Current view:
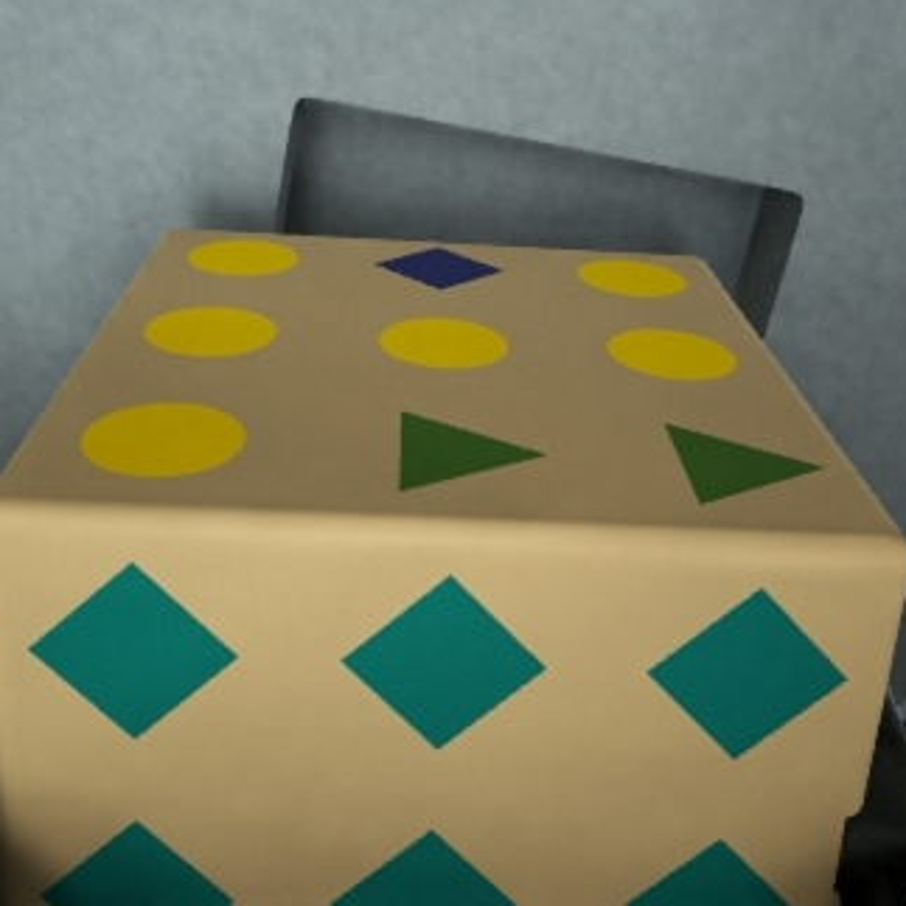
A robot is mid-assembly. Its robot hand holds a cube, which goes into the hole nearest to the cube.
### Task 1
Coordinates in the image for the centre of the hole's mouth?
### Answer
(500, 380)
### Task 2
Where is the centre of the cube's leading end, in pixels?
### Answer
(421, 480)
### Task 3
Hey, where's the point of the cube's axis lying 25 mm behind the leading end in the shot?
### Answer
(423, 612)
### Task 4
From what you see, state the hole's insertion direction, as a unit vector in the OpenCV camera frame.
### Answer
[-0.01, -0.31, 0.95]
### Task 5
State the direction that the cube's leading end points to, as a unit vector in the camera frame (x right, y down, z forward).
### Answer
[-0.03, -0.30, 0.95]
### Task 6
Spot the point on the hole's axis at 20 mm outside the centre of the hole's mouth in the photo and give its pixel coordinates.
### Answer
(509, 460)
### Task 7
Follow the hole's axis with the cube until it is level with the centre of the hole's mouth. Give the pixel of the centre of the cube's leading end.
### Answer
(423, 423)
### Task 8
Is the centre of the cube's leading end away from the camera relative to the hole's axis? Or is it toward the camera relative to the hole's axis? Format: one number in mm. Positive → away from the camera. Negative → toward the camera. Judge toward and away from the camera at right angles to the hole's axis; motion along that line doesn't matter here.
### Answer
6
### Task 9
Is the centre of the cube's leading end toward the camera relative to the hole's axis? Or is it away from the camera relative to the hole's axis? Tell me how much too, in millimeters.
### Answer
6 mm away
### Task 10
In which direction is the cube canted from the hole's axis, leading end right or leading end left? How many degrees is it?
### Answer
1° left
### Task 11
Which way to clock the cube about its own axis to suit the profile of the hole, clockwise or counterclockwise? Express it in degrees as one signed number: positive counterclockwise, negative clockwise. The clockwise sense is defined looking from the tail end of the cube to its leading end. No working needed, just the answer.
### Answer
-8
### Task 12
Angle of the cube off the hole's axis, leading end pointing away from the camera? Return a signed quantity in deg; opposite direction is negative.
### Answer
1
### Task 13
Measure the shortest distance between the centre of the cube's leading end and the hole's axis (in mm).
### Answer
11
